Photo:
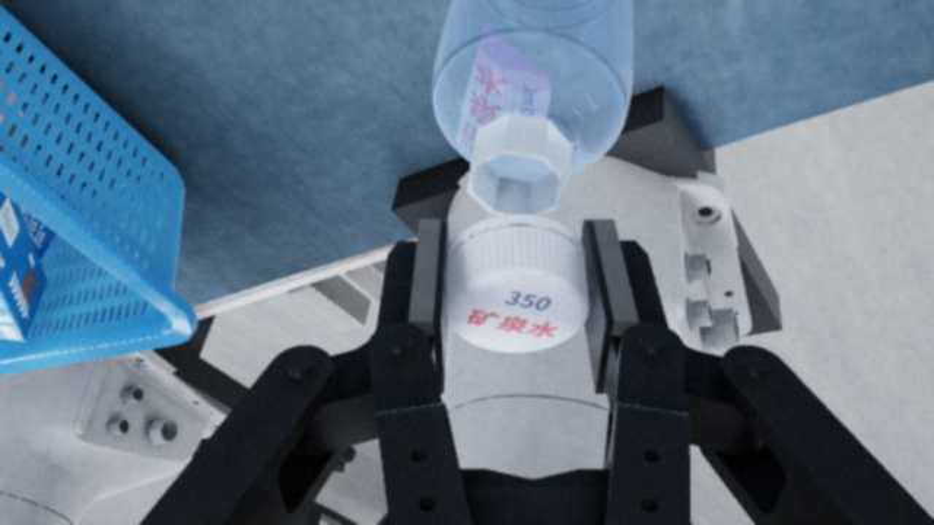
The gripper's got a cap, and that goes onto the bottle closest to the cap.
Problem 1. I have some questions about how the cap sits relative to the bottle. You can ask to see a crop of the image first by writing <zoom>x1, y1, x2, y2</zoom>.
<zoom>350, 40, 640, 330</zoom>
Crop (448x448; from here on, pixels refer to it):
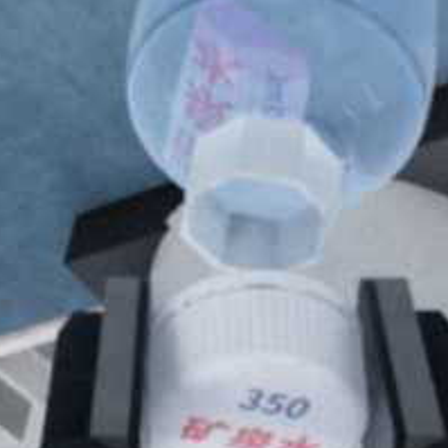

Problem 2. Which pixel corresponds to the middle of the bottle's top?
[256, 227]

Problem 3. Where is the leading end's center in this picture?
[254, 339]

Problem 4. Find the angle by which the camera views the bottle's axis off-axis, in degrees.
48

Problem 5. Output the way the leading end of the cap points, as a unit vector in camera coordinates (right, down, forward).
[0.00, -0.78, 0.63]

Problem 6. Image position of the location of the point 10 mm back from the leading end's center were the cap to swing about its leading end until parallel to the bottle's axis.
[247, 392]

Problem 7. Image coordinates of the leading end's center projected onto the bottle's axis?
[239, 346]

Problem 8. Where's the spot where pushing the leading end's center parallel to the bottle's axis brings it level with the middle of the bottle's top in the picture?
[271, 219]

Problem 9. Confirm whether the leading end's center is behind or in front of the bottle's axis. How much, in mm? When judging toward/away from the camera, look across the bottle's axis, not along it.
2.4 mm in front

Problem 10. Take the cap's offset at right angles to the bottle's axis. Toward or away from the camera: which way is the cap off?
Toward the camera

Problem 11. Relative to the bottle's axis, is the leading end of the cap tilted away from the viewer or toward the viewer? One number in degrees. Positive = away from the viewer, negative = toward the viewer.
3

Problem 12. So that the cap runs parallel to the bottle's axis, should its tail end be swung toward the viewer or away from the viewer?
Away

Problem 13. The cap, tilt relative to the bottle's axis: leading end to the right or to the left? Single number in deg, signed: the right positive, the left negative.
-8

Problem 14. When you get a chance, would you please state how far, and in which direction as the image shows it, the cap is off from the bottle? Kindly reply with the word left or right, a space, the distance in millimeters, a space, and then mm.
right 2.2 mm

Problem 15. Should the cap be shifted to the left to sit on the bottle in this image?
Yes

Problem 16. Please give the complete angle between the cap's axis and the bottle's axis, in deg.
9
